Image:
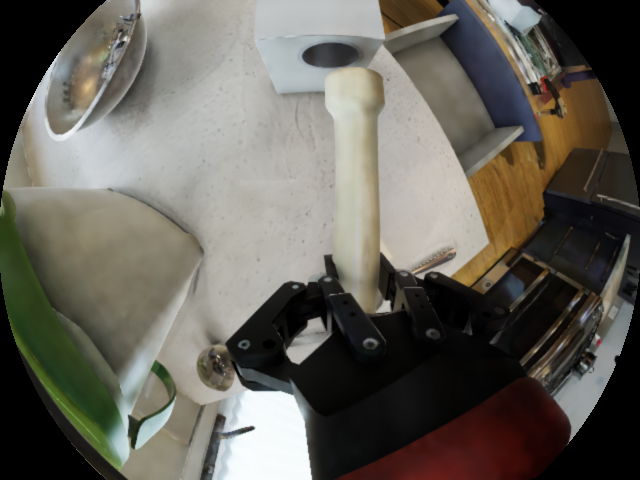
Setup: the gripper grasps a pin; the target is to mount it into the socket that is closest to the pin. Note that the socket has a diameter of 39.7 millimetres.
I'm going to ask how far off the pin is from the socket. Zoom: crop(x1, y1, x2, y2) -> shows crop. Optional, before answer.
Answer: crop(220, 0, 530, 310)
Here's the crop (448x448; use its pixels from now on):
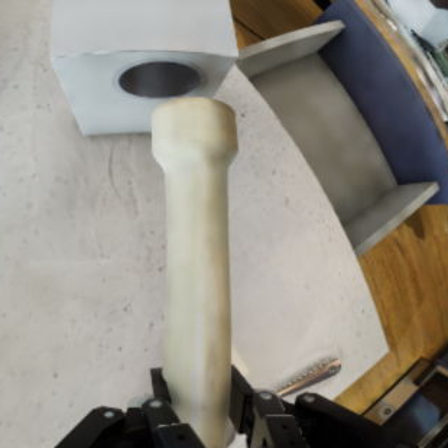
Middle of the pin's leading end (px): x=193, y=112
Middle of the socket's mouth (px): x=159, y=81
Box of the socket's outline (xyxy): [118, 61, 201, 97]
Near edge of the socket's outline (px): x=156, y=61
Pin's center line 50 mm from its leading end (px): x=197, y=212
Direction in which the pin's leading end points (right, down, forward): [-0.03, -0.95, -0.30]
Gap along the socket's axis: 20 mm
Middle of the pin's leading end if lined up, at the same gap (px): x=162, y=115
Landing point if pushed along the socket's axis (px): x=190, y=77
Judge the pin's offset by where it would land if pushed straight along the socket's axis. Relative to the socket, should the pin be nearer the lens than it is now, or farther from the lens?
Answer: Farther
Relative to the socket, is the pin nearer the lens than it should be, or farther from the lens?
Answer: Nearer
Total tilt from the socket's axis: 1°
